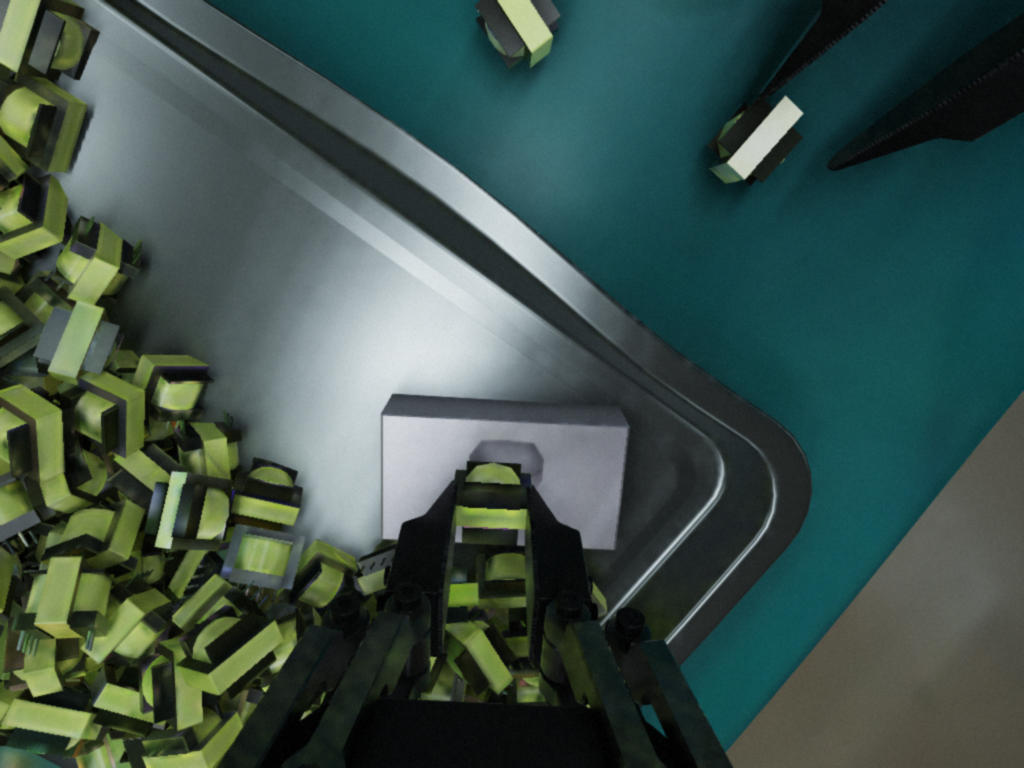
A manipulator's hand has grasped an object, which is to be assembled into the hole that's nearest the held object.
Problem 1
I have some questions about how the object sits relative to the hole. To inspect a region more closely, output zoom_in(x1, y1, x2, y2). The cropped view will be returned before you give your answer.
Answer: zoom_in(390, 410, 550, 570)
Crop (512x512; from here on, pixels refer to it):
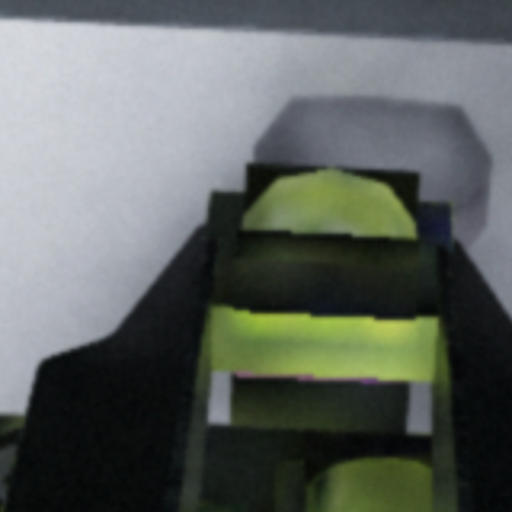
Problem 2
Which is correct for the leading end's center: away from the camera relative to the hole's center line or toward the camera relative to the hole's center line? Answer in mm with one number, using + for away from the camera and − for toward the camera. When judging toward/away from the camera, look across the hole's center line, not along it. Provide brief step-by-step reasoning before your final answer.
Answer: Leading end at (329,227), hole at (371,186)
Gap along the axis ≈ 11.5 mm
Pushed straight in, it lands at (332,180)
Its miss has a component of 4.4 px toward the camera
Scale that way ≈ 8.65 px/mm
Offset = 4.4 / 8.65 = 0.5 mm
So: -0.5
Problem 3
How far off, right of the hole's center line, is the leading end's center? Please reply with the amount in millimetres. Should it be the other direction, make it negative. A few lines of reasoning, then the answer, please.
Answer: Leading end at (329,227), hole at (371,186)
Gap along the axis ≈ 11.5 mm
Pushed straight in, it lands at (332,180)
Its miss has a component of 39.0 px left
Scale that way ≈ 9.39 px/mm
Offset = 39.0 / 9.39 = 4.2 mm
So: -4.2
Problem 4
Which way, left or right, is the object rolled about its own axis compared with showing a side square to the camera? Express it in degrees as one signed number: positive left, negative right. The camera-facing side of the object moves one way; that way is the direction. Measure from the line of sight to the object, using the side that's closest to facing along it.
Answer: 0
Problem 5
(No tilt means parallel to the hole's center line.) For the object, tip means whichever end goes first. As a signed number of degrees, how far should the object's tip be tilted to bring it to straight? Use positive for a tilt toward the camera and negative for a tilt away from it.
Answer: -10°
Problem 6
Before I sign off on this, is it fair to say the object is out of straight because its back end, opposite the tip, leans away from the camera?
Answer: Yes
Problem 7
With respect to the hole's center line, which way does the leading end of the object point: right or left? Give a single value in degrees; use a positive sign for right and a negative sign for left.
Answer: 1
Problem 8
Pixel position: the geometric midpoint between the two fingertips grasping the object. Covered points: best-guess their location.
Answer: (327,244)
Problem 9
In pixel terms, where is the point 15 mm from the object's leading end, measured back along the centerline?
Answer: (324,320)
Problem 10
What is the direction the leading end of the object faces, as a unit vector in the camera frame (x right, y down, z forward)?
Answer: [0.01, -0.45, 0.89]
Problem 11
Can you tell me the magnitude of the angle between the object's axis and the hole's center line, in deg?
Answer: 10°
